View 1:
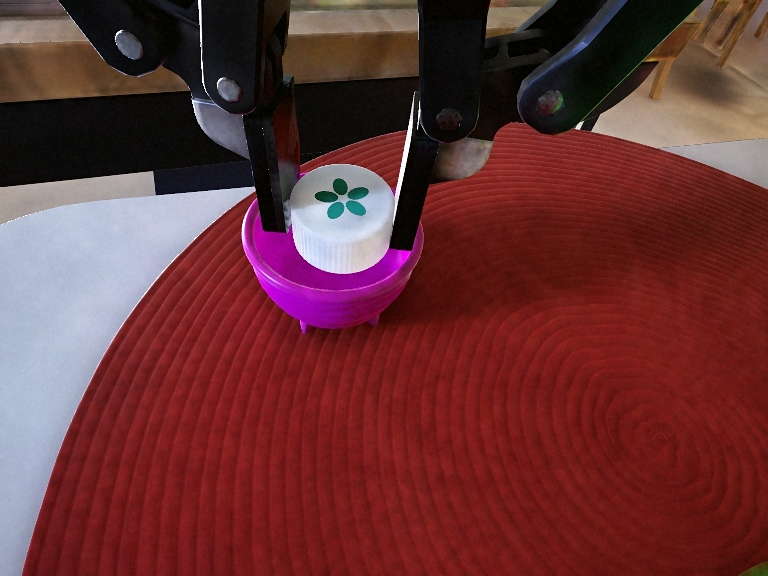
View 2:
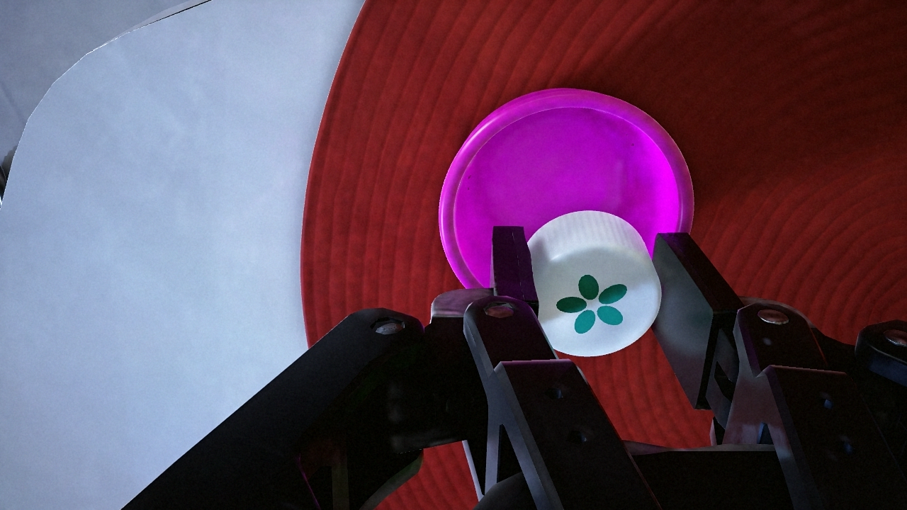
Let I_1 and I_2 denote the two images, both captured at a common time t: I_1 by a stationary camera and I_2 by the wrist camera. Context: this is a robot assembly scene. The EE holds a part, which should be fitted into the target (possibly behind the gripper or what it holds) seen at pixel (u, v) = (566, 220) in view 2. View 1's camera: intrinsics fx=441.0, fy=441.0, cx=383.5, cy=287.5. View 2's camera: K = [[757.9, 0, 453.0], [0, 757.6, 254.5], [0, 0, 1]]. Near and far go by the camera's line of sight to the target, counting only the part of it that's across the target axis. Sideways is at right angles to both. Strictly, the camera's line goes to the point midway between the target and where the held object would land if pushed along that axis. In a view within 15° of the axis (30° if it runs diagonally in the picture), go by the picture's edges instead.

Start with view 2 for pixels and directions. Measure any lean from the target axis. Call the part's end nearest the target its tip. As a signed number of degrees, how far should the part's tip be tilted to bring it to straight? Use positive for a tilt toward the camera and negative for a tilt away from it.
-6°

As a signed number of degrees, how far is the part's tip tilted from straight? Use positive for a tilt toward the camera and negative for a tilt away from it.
+6°

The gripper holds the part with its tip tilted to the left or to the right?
The tip is tilted to the right.

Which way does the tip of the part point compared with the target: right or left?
Right

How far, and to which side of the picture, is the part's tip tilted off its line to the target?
2° to the right

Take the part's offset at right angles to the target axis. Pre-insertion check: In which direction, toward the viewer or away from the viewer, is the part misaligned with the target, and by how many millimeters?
Away from the viewer, 9.9 mm

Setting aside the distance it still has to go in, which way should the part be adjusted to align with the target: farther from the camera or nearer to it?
Nearer
